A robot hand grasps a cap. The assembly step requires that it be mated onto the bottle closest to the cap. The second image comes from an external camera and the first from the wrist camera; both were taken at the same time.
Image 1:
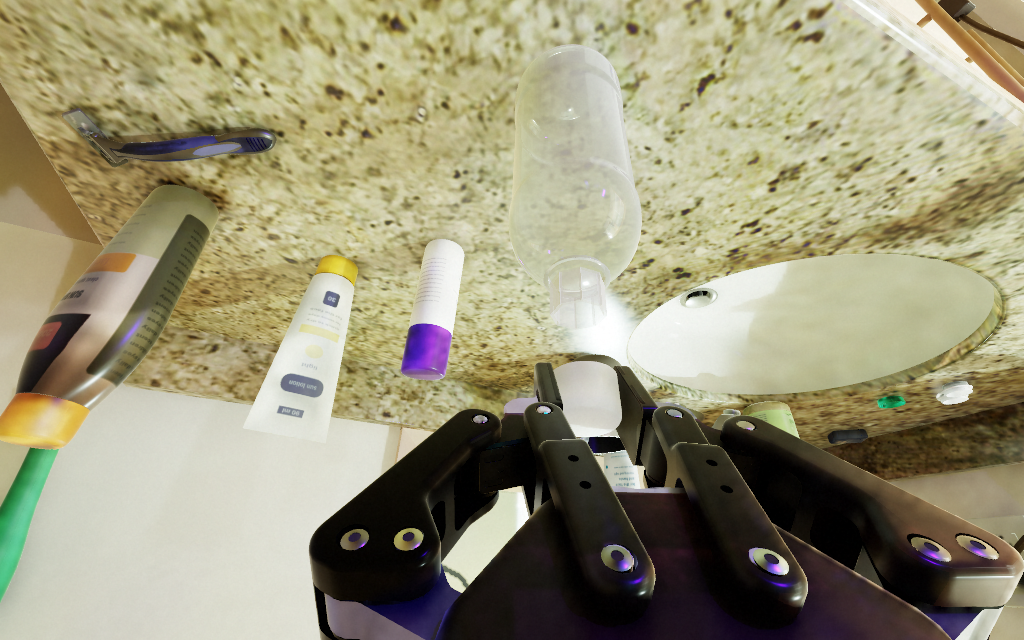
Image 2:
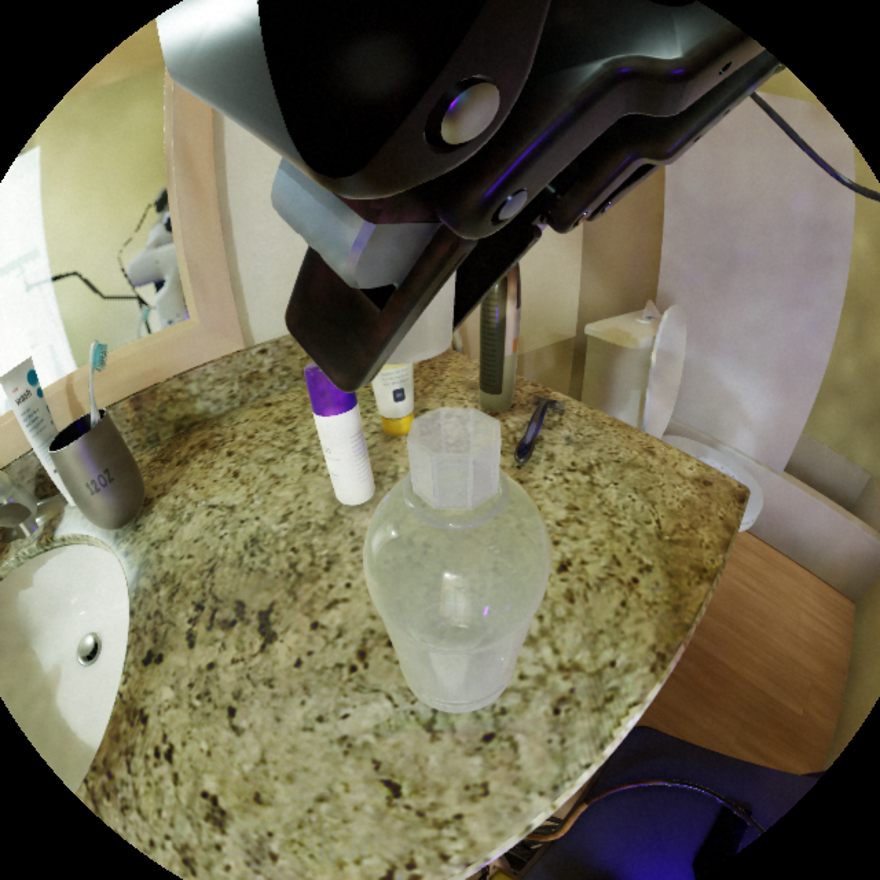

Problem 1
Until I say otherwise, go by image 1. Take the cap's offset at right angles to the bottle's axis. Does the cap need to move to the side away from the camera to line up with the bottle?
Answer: No

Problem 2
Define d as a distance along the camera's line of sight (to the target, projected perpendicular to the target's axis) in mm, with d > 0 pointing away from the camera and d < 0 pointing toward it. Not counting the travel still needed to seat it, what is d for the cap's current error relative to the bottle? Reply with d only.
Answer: 14.7

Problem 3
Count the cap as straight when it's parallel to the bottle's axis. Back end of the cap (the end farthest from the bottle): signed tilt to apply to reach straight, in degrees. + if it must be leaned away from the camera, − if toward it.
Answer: 7°

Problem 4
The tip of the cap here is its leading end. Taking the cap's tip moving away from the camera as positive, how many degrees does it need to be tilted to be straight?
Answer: -7°

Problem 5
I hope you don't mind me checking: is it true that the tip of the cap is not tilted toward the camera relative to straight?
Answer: Yes
